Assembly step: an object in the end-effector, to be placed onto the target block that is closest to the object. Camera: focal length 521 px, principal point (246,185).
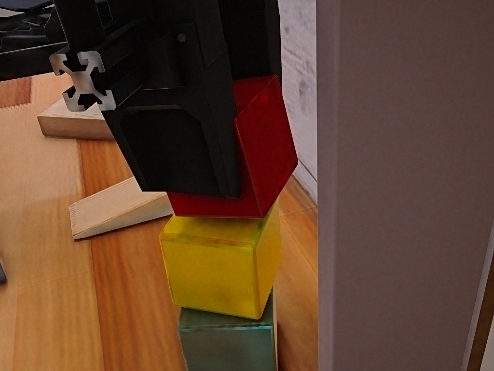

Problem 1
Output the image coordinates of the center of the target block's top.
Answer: (220,211)
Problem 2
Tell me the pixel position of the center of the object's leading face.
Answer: (239,190)
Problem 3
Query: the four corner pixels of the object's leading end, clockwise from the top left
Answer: (219,165), (299,163), (263,220), (175,218)
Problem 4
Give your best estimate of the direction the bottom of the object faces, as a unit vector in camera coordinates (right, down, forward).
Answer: [0.26, 0.84, 0.47]
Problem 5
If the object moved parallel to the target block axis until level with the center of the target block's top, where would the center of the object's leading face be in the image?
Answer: (241,207)
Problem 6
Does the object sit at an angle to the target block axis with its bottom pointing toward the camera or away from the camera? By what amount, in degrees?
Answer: Toward, 4 degrees
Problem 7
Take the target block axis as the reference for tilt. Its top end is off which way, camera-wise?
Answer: Away from the camera.
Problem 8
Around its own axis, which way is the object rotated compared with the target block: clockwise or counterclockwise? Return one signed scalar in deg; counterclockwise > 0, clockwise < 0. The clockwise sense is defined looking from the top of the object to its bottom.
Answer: -7
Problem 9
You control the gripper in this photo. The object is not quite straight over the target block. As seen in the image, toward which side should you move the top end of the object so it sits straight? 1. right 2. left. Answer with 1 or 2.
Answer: 1
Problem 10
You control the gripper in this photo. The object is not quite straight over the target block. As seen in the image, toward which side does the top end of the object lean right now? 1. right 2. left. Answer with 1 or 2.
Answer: 2
